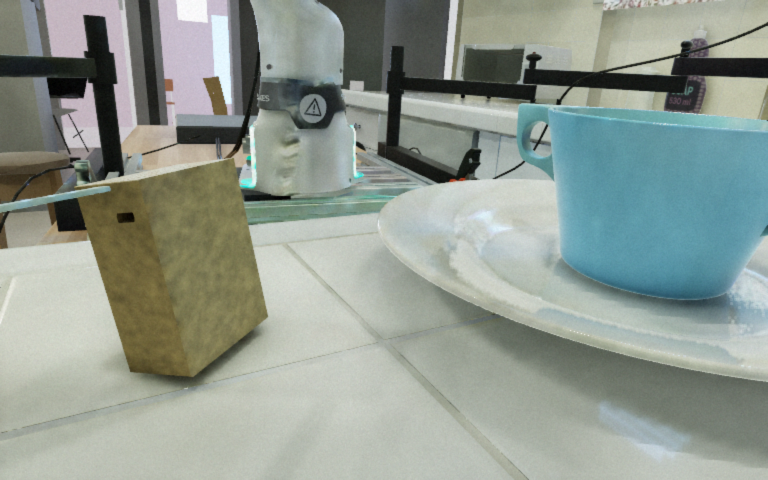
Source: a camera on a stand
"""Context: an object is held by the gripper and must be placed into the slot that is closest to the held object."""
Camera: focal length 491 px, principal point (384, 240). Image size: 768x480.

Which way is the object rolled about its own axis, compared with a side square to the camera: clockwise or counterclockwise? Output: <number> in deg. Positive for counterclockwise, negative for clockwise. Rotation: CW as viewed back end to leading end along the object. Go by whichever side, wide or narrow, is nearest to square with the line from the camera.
-5
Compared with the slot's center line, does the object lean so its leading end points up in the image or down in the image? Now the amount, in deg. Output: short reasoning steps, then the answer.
Leading end at (104, 188)
20 mm back along its center line: (22, 206)
If it were straight, that would be at (23, 207)
The difference has a component of 1.4 px up in the image
At about 5.05 px/mm, that's 1.4 / 5.05 = 0.3 mm
Its back end leans asin(0.3 / 20) = 1° that way, so its leading end points down in the image
=> down, 1°
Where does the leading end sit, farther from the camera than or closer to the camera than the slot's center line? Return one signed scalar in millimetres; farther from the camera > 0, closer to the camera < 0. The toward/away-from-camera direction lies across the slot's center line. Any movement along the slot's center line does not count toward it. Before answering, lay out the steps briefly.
Leading end at (104, 188), slot at (125, 217)
Gap along the axis ≈ 1.9 mm
Pushed straight in, it lands at (111, 187)
Its miss has a component of 2.7 px farther from the camera
Scale that way ≈ 2.94 px/mm
Offset = 2.7 / 2.94 = 0.9 mm
=> +0.9
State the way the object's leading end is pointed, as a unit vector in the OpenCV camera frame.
[0.34, -0.28, 0.90]
